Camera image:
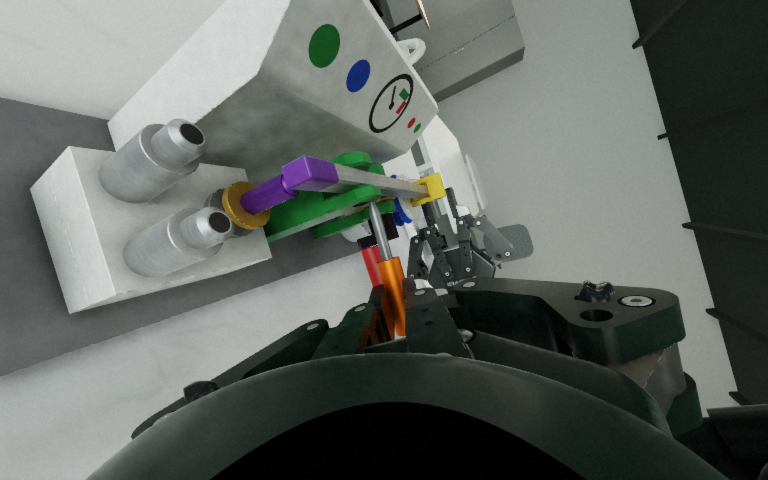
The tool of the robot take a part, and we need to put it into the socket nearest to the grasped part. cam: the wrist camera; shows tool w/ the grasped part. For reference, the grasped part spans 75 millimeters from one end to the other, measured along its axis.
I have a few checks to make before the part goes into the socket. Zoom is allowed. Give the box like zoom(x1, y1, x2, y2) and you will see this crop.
zoom(330, 170, 430, 270)
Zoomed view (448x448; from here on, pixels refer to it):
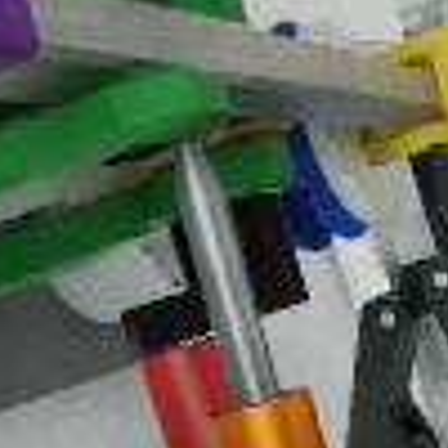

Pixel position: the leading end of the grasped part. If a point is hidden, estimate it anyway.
(186, 146)

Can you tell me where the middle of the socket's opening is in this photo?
(138, 153)

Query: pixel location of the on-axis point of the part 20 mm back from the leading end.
(230, 300)

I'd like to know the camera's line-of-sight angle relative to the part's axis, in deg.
82

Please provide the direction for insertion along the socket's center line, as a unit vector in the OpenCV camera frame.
[-0.29, -0.96, 0.00]

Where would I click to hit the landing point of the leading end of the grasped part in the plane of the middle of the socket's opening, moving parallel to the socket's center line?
(183, 137)

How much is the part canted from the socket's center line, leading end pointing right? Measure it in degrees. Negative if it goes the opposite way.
+1

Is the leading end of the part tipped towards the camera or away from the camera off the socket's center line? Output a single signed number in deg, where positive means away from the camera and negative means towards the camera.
-1

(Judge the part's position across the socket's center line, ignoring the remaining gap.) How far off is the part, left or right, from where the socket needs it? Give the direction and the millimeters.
6.0 mm right

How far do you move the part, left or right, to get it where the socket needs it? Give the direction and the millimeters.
6.0 mm left

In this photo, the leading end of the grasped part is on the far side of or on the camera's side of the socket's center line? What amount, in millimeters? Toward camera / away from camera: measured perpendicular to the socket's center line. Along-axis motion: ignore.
Can't tell exactly from this view: somewhere between 7.0 mm to the camera's side and 8.0 mm to the far side. I'd look again from closer, or from another side.
